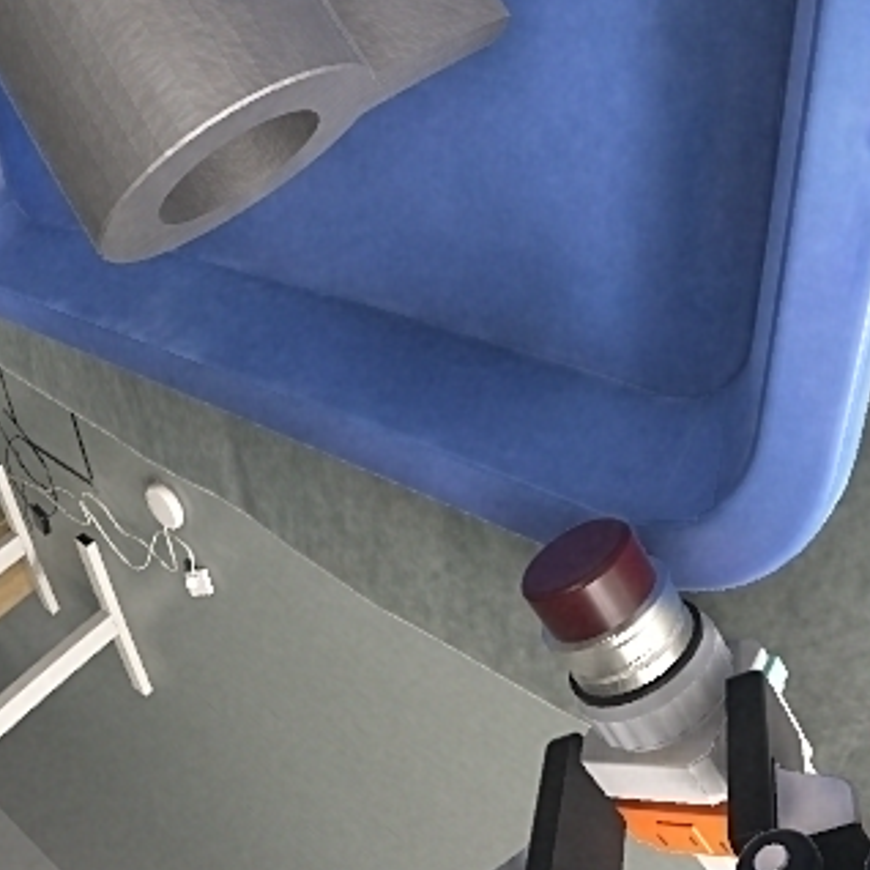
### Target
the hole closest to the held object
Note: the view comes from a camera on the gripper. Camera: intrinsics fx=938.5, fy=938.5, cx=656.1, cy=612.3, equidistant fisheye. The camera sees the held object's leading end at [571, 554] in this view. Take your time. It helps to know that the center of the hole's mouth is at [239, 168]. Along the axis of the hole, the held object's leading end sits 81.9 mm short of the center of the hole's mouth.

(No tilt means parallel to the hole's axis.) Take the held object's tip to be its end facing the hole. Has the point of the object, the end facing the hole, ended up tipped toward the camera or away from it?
Toward the camera
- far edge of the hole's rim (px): [254, 186]
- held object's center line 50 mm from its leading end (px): [703, 752]
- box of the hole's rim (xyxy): [158, 110, 319, 224]
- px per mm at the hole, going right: 6.5
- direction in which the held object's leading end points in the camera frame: [-0.46, -0.73, -0.51]
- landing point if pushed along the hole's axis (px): [298, 132]
